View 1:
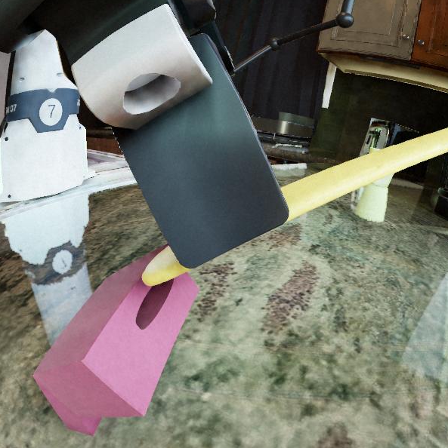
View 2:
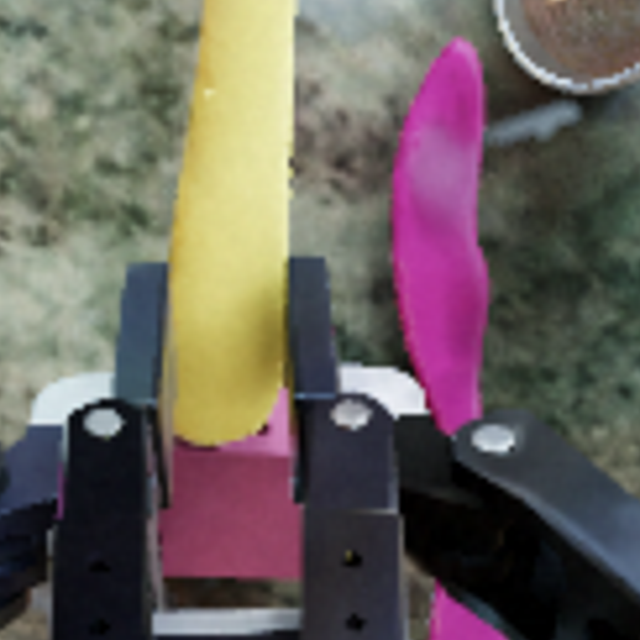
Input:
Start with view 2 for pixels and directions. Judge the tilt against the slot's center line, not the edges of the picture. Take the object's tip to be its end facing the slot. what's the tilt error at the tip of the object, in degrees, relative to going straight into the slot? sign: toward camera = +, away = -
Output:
-2.1°

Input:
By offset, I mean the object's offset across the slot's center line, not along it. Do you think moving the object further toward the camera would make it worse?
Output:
Yes

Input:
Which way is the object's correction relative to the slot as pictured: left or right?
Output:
Left

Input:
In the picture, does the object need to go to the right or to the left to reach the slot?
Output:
It needs to go to the left.

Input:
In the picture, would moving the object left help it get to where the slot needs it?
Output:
Yes

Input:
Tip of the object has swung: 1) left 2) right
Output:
2
